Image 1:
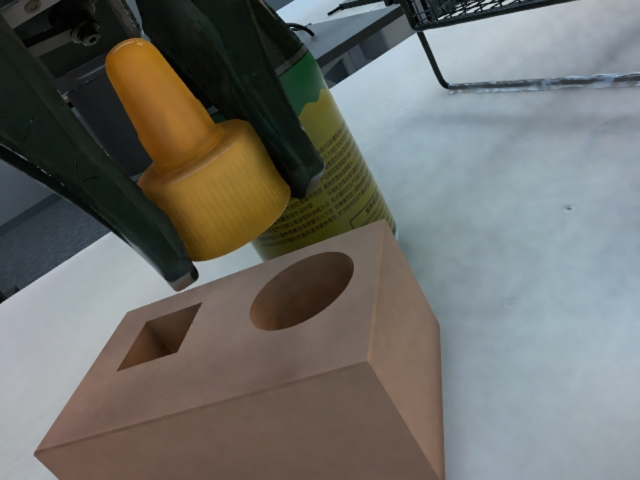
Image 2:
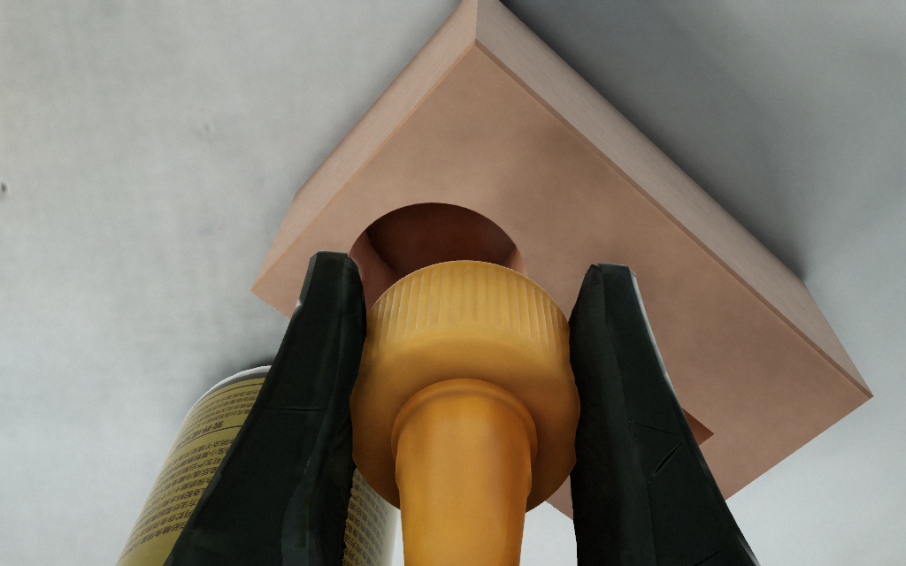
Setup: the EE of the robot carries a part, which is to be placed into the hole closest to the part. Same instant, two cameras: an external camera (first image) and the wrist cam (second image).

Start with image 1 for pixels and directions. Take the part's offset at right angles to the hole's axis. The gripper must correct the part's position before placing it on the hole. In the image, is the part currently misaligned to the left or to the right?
To the left
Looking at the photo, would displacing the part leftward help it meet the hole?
No
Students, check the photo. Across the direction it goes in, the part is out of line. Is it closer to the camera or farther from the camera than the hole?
Closer
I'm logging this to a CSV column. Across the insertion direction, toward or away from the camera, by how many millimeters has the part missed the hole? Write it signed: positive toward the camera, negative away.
6
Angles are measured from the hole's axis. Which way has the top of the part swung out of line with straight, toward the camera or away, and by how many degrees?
Toward the camera, 3.8°
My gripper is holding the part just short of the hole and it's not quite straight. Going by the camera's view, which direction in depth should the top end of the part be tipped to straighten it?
Away from the camera
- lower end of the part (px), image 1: (234, 220)
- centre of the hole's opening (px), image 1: (300, 288)
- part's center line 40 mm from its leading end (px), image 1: (137, 70)
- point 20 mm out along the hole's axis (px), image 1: (264, 230)
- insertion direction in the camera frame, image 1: [0.46, 0.78, 0.42]
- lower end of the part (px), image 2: (465, 356)
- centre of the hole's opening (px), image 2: (435, 286)
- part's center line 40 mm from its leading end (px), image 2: (462, 555)
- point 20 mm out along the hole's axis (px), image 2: (428, 350)
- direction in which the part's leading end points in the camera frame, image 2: [0.02, -0.44, 0.90]
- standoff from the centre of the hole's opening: 29 mm
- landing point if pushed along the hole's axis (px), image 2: (469, 262)
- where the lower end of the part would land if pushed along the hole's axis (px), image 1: (291, 307)
